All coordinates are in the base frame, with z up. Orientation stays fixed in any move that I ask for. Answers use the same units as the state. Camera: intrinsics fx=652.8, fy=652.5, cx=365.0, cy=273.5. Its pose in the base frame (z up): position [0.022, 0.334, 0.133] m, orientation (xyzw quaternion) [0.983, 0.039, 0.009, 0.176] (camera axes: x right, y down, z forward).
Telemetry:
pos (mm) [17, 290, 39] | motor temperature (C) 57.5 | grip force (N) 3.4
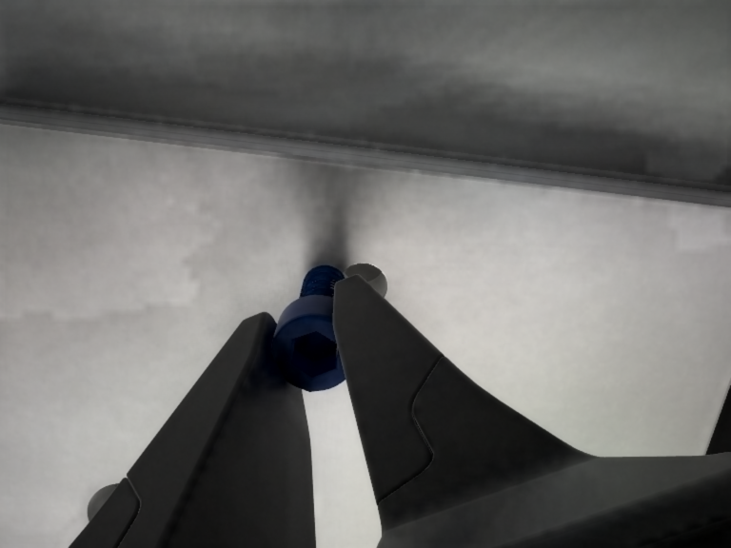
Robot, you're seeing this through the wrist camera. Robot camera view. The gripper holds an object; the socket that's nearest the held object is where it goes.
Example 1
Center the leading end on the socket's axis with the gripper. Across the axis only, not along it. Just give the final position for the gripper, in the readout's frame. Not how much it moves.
[24, 290, 39]
